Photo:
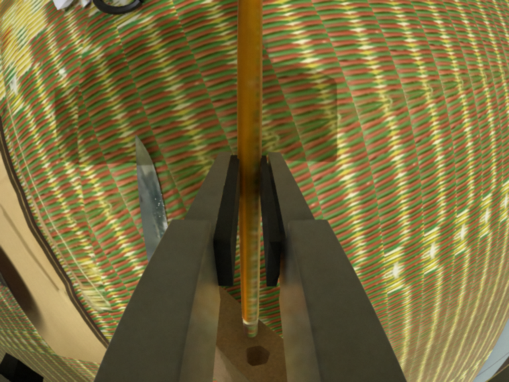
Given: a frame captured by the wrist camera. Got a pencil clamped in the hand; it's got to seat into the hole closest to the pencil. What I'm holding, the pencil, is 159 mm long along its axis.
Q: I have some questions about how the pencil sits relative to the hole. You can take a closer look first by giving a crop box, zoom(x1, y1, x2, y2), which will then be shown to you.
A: zoom(200, 270, 300, 370)
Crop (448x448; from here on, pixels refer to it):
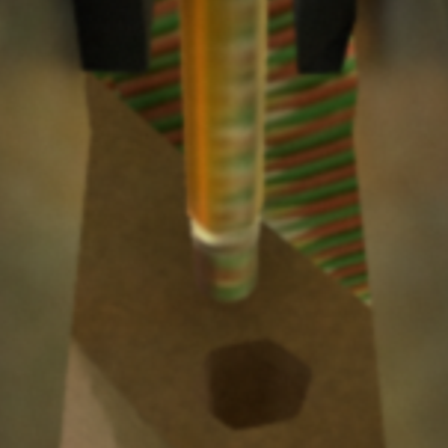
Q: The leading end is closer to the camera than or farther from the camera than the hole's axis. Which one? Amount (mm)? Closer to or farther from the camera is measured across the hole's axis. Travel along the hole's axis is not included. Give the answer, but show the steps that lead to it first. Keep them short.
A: Leading end at (226, 283), hole at (252, 383)
Gap along the axis ≈ 6.2 mm
Pushed straight in, it lands at (226, 316)
Its miss has a component of 66.8 px farther from the camera
Scale that way ≈ 6.63 px/mm
Offset = 66.8 / 6.63 = 10.1 mm
Answer: farther, 10.1 mm
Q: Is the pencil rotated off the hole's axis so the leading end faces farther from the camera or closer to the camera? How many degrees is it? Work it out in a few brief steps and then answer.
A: Leading end at (226, 283)
30 mm back along its center line: (224, 100)
If it were straight, that would be at (221, 86)
The difference has a component of 13.5 px closer to the camera
At about 6.44 px/mm, that's 13.5 / 6.44 = 2.1 mm
Its tail end leans asin(2.1 / 30) = 4° that way, so its leading end points farther from the camera
Answer: farther, 4°
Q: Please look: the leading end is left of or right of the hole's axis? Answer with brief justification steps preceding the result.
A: Leading end at (226, 283), hole at (252, 383)
Gap along the axis ≈ 6.2 mm
Pushed straight in, it lands at (226, 316)
Its miss has a component of 24.5 px left
Scale that way ≈ 8.93 px/mm
Offset = 24.5 / 8.93 = 2.7 mm
Answer: left
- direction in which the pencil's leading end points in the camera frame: [0.00, 0.94, 0.34]
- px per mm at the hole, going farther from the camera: 6.9
